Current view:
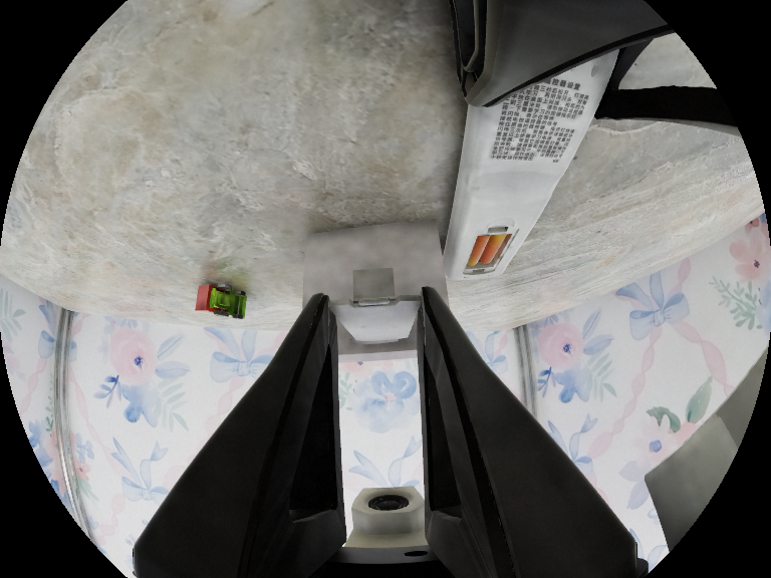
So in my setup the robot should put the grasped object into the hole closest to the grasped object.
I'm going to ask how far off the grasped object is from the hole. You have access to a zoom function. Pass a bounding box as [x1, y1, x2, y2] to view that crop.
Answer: [300, 240, 470, 410]
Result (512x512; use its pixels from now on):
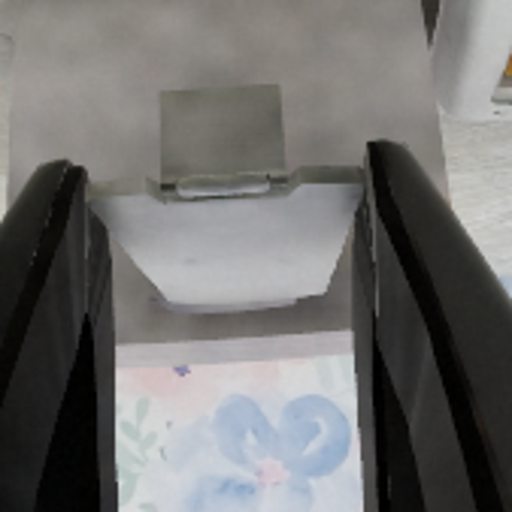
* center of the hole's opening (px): [220, 300]
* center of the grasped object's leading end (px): [246, 294]
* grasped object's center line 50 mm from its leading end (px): [230, 213]
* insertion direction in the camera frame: [0.12, 0.32, 0.94]
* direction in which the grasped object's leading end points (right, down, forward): [0.02, 0.34, 0.94]
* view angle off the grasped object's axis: 9.5 degrees

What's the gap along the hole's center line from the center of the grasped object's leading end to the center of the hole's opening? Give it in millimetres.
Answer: Can't tell exactly when looking along the axis: probably 8 to 23 mm. A look from the side would settle it.
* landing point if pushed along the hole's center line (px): [256, 305]

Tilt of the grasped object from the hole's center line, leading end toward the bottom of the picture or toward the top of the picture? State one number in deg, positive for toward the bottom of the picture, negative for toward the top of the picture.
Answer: 1.2

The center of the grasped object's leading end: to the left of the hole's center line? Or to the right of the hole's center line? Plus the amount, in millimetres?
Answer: right, 6.4 mm

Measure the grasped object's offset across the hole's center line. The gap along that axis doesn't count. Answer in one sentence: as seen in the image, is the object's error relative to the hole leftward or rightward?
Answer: Its error is rightward.

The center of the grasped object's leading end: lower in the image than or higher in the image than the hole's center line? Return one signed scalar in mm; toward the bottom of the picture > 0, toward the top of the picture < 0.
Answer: 0.9

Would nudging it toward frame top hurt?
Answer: No
